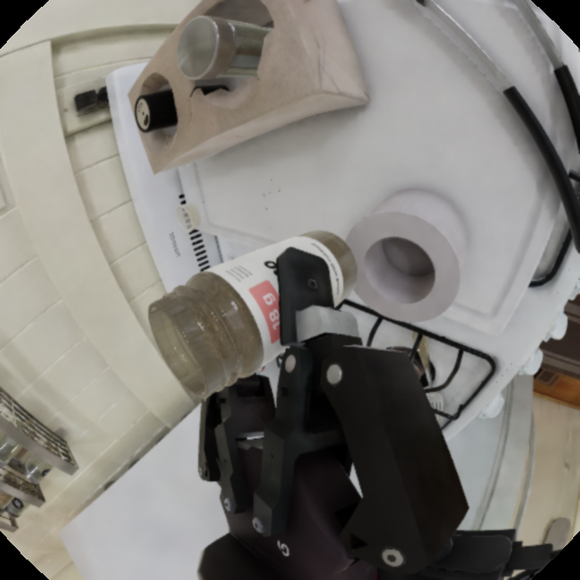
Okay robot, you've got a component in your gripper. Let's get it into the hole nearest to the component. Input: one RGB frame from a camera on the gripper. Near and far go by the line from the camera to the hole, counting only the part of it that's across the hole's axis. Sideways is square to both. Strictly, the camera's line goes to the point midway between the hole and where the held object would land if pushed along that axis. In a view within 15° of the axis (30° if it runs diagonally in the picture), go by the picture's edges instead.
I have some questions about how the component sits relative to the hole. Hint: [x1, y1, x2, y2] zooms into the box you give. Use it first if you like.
[190, 110, 550, 470]
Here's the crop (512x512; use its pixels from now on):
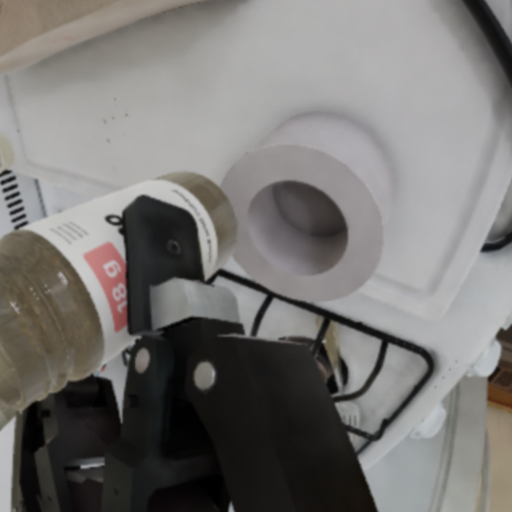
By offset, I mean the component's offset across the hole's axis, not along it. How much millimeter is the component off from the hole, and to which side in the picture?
37.4 mm to the left
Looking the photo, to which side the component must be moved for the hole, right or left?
Right
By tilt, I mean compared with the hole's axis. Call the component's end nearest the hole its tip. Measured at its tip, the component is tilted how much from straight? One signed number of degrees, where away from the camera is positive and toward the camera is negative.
+10°
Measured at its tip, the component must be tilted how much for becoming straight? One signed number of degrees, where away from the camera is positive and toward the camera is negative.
-10°
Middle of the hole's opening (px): (295, 231)
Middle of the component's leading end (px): (191, 222)
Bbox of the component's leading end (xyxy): [149, 171, 239, 270]
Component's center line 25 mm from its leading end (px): (157, 242)
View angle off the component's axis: 36 degrees
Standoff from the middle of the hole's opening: 26.5 mm
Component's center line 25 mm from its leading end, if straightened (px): (158, 253)
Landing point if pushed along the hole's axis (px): (219, 196)
